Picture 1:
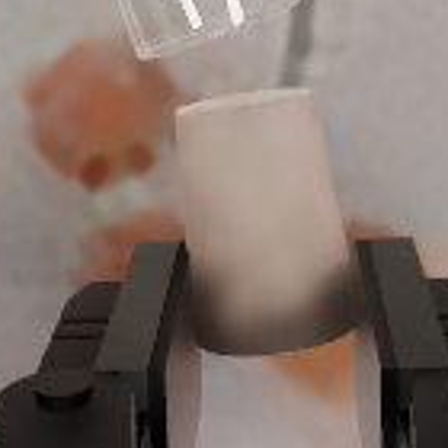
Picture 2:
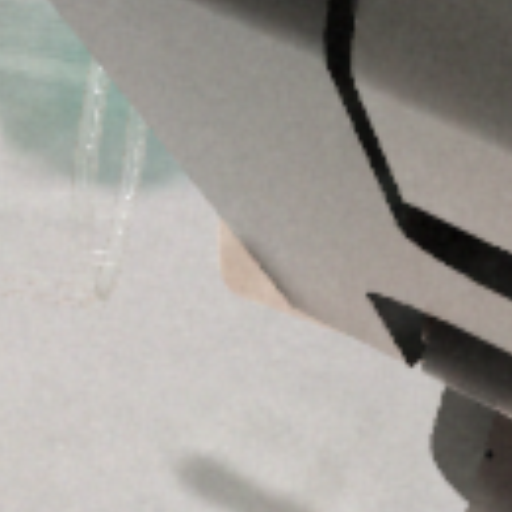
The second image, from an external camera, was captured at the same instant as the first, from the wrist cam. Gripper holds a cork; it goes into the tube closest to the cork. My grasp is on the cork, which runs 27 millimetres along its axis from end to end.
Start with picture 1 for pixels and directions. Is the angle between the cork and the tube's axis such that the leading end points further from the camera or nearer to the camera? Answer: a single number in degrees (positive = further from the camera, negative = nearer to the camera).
1
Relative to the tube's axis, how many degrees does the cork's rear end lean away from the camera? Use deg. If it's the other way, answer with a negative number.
-1
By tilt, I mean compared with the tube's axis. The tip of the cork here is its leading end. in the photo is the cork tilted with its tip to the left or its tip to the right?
right
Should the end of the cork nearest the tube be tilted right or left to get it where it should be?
left
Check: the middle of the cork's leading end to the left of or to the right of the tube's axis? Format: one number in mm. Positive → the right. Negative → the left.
-0.1
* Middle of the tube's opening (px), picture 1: (219, 30)
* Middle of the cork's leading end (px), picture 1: (243, 99)
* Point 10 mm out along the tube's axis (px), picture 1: (249, 112)
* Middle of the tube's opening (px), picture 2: (122, 145)
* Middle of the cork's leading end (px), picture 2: (261, 160)
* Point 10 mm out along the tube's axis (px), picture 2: (290, 168)
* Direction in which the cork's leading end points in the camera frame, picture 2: [-0.91, -0.21, 0.36]
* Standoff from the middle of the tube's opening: 8.3 mm
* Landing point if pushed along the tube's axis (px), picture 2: (122, 141)
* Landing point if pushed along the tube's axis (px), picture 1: (218, 30)
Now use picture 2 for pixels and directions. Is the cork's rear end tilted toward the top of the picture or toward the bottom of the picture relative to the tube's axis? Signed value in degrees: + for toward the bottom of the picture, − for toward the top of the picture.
7
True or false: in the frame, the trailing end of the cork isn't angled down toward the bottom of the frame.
False
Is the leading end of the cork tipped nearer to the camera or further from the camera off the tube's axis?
Further
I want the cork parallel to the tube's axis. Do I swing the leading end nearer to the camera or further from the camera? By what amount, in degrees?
9 degrees nearer
